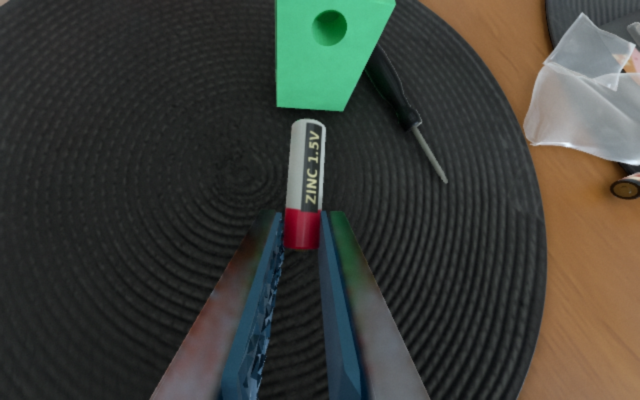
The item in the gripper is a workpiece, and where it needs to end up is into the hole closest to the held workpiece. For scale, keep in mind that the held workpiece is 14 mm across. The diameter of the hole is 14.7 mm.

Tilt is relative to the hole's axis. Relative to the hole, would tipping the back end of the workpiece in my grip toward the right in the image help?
Yes

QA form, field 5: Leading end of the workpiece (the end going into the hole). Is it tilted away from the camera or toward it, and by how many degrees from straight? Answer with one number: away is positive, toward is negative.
-2°

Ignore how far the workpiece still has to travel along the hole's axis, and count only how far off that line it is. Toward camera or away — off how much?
7.7 mm away from the camera.

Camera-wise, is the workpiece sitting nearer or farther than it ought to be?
farther

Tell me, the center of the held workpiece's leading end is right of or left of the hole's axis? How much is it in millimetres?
11.2 mm left

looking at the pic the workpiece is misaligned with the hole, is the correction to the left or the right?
to the right
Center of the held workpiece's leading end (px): [308, 126]
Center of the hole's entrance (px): [329, 29]
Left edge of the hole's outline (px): [311, 31]
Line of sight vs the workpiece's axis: 61°
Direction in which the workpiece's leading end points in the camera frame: [0.05, -0.99, 0.16]
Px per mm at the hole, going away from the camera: 2.4
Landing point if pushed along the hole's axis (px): [304, 49]
